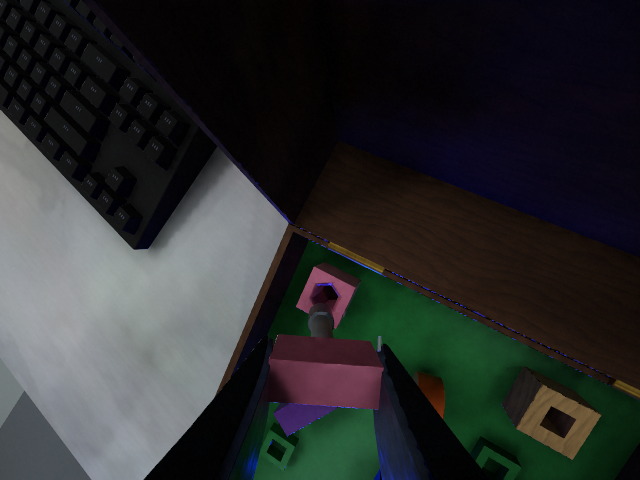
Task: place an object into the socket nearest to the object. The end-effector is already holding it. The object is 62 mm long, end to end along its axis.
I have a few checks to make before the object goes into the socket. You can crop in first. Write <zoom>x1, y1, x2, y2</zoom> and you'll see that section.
<zoom>250, 260, 370, 380</zoom>
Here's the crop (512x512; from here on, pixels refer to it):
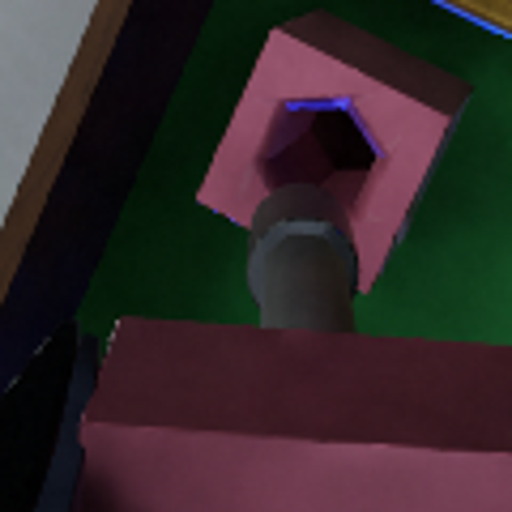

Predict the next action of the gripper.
Swing the object's back end 16 degrees left, pivoting on its leading end. Move the object 3.5 mm left and 2.8 mm toward the top of the picture. Then guide it straight in.
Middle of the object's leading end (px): x=300, y=232
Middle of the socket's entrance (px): x=319, y=160
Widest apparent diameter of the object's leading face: 102 px
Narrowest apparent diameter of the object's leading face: 101 px
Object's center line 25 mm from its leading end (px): x=305, y=313
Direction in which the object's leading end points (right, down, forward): [-0.02, -0.03, 1.00]
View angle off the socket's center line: 19 degrees
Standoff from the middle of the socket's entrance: 22.7 mm
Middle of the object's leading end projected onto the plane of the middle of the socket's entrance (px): x=345, y=184
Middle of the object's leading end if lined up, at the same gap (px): x=271, y=205
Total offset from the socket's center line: 4.5 mm
